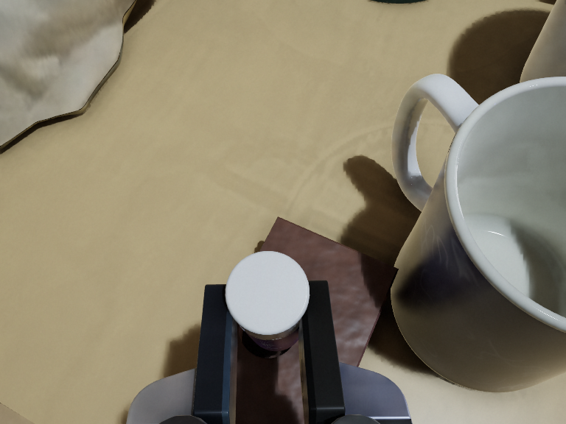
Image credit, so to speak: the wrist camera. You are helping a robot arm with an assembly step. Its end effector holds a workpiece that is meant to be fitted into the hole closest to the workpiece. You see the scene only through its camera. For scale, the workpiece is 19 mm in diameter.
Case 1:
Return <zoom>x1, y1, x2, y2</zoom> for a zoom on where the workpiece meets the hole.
<zoom>180, 190, 380, 390</zoom>
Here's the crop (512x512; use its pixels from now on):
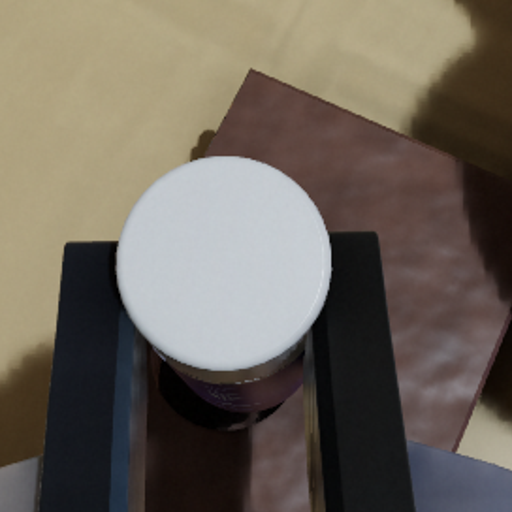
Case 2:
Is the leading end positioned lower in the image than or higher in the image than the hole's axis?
higher
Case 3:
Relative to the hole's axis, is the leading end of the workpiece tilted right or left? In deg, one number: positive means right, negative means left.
1.0
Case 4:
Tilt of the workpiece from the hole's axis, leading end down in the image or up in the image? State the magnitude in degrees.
9.0° up
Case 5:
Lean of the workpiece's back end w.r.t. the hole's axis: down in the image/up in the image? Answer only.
down
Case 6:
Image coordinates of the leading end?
(245, 338)
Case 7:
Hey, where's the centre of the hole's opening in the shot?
(225, 354)
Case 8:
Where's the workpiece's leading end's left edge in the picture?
(173, 338)
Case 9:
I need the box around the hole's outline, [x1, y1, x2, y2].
[151, 282, 300, 430]
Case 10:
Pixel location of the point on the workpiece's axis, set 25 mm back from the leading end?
(239, 316)
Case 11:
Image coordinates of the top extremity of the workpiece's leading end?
(245, 266)
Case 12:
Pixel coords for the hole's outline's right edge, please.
(300, 354)
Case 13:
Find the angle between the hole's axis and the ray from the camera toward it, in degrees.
14.2
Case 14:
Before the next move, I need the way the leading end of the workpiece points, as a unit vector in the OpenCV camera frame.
[0.02, 0.29, 0.96]
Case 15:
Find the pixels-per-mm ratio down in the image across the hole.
7.4
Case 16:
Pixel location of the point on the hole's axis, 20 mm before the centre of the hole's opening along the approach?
(222, 313)
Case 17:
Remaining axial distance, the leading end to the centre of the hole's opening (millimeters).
Hard to tell from nearly end-on: probably 0 to 15 mm. A side view would help.
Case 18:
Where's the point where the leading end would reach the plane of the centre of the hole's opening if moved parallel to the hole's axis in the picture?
(245, 348)
